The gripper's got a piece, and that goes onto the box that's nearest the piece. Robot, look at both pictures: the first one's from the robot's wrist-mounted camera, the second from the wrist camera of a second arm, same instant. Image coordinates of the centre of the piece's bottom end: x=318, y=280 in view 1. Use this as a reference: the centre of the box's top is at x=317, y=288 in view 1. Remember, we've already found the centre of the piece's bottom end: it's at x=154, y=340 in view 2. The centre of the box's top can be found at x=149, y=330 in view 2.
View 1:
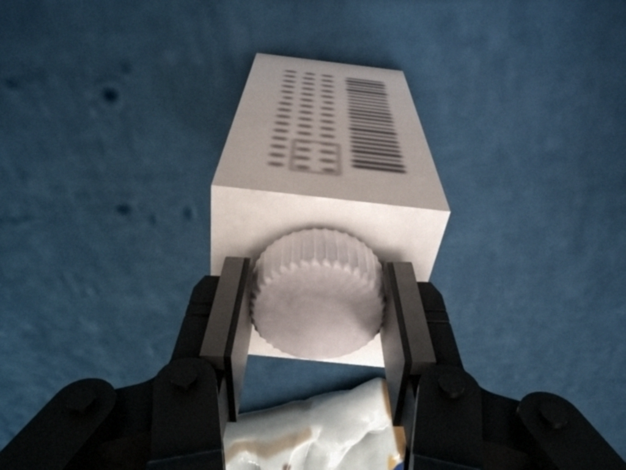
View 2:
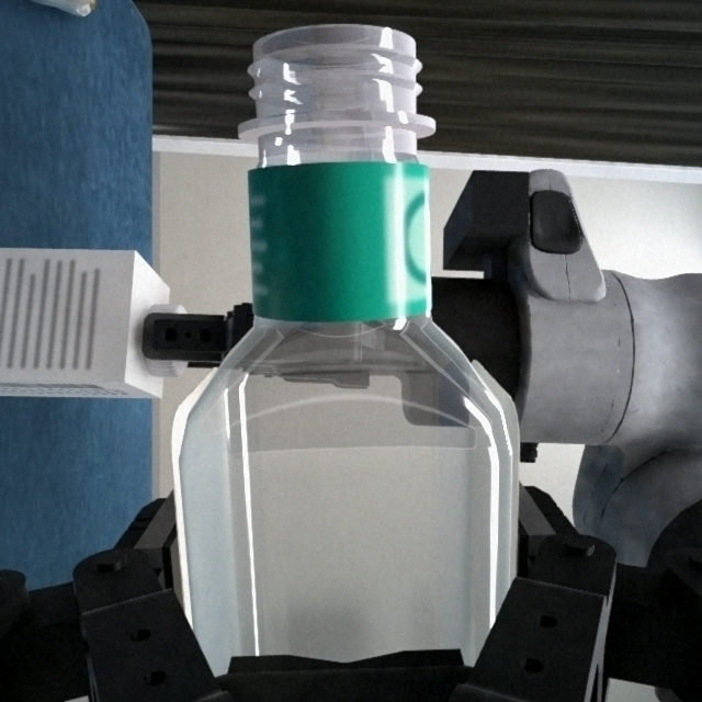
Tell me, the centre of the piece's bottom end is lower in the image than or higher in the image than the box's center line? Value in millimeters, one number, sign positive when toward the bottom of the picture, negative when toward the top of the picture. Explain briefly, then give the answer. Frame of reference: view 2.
Leading end at x=154, y=340, box at x=149, y=330
Gap along the axis ≈ 2.6 mm
Pushed straight on, it lands at x=149, y=340
Its miss has a component of 10.1 px toward the bottom of the picture
Scale that way ≈ 1.99 px/mm
Offset = 10.1 / 1.99 = 5.1 mm
So: 5.1
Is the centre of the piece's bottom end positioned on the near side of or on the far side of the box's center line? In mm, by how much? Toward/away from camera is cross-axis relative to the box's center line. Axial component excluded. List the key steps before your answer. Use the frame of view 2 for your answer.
View 2: leading end at x=154, y=340, box at x=149, y=330
View 1: leading end at x=318, y=280, box at x=317, y=288
Let g be the gap along the axis, d the offset away from view 2's camera, and s the offset downward in view 2
s ≈ 5.1 mm
In view 2 it looks 2.3 mm out along the axis: 0.96 g + 0.29 d = 2.3
In view 1 it looks 0.1 mm across the axis (right is positive): -0.99 d - 0.1 s = 0.1
Solving: g = 2.6 mm, d = -0.6 mm
So: Near side, 0.6 mm
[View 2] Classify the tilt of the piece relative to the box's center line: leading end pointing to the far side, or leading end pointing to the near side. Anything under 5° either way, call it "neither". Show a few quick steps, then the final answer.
If it were straight, the piece would be seen about 74° from end-on
It's seen about 73° from end-on
Its tail end leans 74 - 73 = 1° to the near side, so its leading end points to the far side
So: neither
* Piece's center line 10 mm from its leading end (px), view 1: x=317, y=305
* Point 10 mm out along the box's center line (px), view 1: x=317, y=312
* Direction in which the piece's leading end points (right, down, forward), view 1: [0.01, -0.58, 0.81]
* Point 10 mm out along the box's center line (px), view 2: x=169, y=330
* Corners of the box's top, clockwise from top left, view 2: x=135, y=249, x=169, y=288, x=162, y=398, x=124, y=382
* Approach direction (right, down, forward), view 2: [-1.00, -0.02, -0.01]
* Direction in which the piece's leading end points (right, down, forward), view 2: [-1.00, -0.02, 0.00]
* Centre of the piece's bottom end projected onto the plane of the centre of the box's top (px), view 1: x=318, y=275
